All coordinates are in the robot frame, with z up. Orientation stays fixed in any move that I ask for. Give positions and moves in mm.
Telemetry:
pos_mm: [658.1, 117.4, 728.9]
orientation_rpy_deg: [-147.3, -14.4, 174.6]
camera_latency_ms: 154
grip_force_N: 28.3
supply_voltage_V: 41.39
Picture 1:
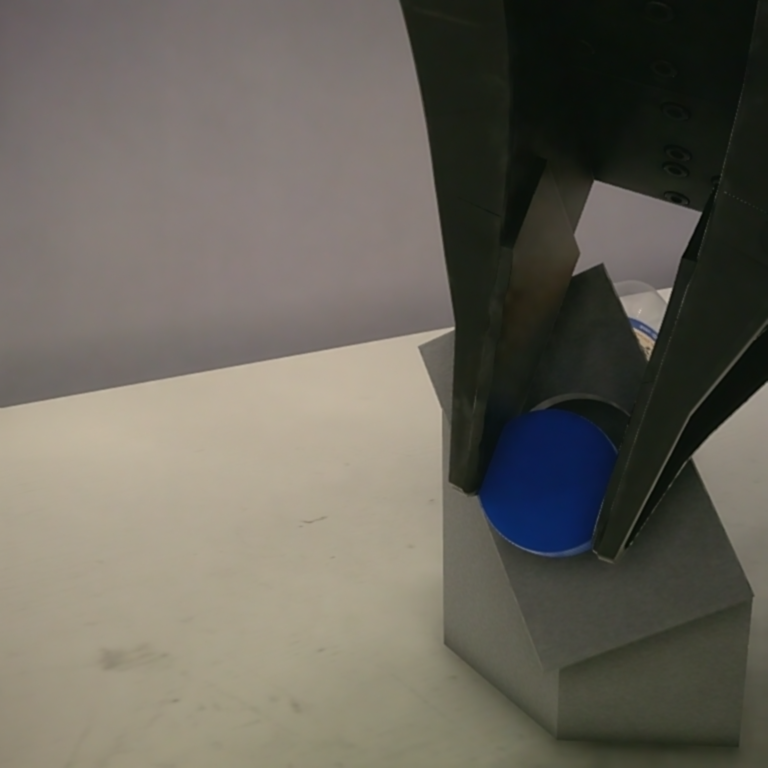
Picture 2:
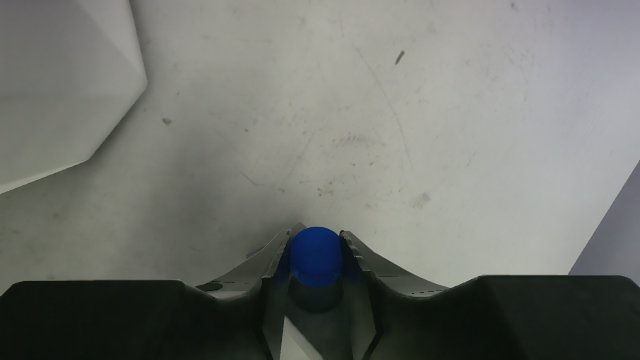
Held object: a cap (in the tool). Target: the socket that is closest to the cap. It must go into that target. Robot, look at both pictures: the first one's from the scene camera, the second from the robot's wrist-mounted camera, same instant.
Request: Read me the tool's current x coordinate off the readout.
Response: 658.1 mm
